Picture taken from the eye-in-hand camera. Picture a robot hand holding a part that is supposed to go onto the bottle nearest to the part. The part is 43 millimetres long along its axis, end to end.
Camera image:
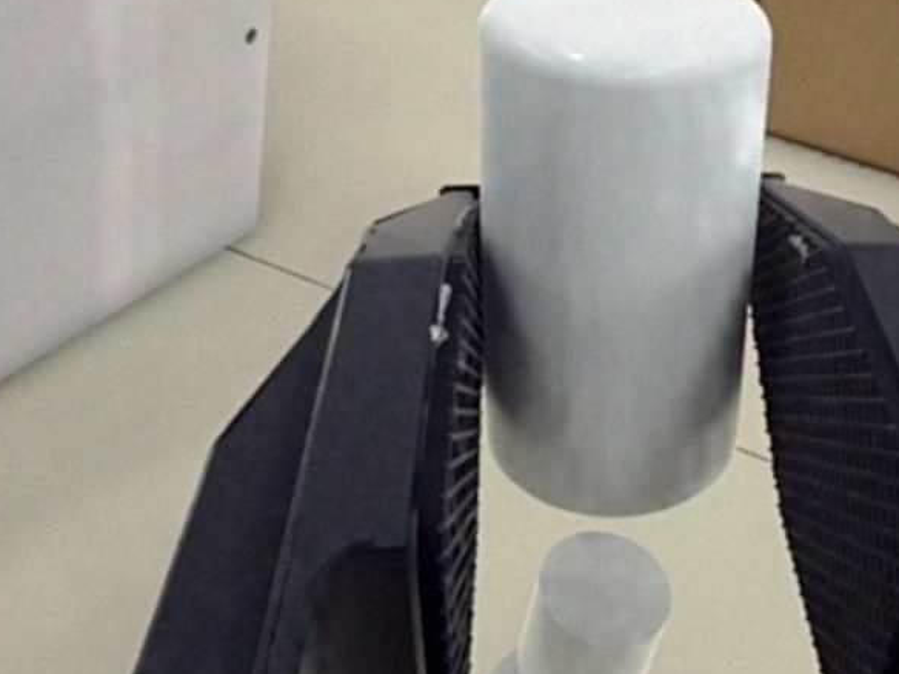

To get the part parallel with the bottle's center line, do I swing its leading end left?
yes
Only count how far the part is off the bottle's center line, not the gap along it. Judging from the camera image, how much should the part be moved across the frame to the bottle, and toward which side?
4.3 mm toward the right
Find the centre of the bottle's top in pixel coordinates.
(607, 581)
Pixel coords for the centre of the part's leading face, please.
(611, 424)
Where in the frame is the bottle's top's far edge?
(622, 530)
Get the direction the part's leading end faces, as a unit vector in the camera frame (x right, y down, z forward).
[-0.03, 0.89, 0.46]
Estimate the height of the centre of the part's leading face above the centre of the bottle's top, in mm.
21.6 mm
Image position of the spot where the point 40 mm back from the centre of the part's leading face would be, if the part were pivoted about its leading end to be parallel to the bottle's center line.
(722, 53)
